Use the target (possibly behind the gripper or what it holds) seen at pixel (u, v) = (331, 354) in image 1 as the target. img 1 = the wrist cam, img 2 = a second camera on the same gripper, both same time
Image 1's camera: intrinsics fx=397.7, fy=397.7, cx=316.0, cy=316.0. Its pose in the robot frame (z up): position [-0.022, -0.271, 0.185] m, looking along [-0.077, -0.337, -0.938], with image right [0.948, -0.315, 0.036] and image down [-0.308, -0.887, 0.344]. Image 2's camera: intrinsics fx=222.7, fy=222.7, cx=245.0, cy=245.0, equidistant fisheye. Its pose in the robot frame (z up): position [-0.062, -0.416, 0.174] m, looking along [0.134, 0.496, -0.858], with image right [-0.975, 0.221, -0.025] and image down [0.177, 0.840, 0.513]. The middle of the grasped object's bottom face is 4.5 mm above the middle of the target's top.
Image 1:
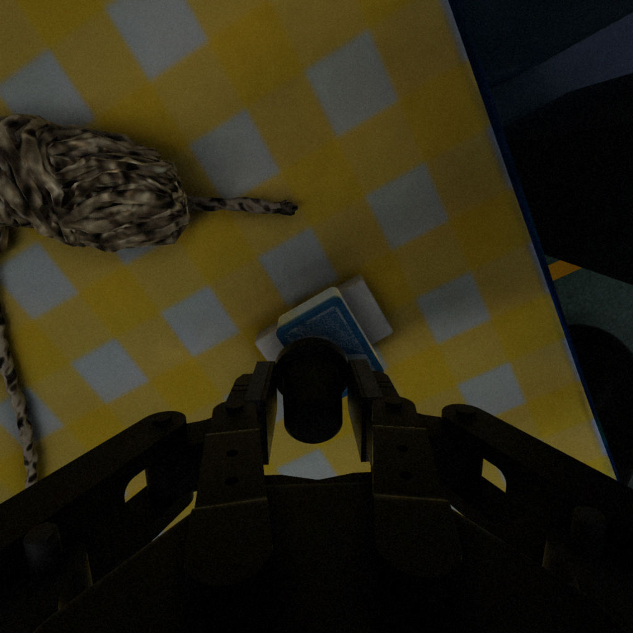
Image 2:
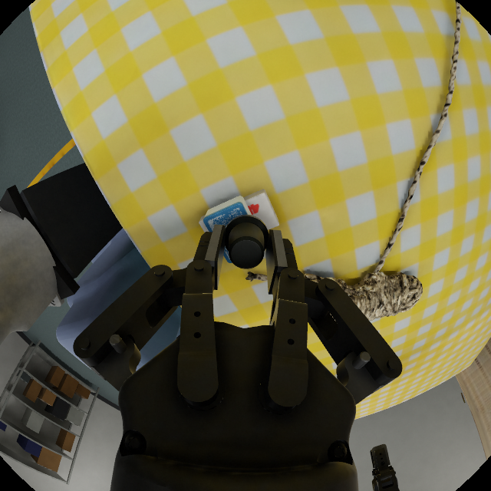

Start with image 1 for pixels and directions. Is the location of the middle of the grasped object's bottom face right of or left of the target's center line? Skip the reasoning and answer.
Left

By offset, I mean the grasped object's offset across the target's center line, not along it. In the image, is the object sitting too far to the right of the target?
No

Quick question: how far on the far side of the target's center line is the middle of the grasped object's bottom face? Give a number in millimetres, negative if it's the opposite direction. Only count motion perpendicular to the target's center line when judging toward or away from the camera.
2.6

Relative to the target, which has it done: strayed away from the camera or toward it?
away

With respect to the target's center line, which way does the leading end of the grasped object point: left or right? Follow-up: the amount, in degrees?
1° right

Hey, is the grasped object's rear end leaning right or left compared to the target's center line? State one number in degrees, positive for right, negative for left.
-1

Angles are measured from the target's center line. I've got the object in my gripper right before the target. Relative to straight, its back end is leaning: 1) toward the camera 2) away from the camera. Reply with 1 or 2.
2

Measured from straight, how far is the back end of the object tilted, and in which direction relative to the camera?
10°, away from the camera
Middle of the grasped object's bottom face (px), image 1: [311, 367]
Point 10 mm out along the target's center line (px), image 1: [333, 365]
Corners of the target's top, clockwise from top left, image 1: [272, 332], [338, 294], [387, 375], [325, 408]
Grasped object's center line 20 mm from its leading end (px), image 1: [312, 399]
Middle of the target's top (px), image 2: [234, 235]
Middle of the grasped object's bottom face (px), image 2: [246, 235]
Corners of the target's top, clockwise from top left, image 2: [201, 219], [241, 201], [265, 251], [228, 264]
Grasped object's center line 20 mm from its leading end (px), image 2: [246, 245]
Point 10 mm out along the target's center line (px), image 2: [233, 242]
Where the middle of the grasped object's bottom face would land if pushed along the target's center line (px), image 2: [246, 232]
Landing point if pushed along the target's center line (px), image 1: [311, 362]

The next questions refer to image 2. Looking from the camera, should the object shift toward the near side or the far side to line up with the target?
Far side

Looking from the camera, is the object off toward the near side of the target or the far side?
Near side
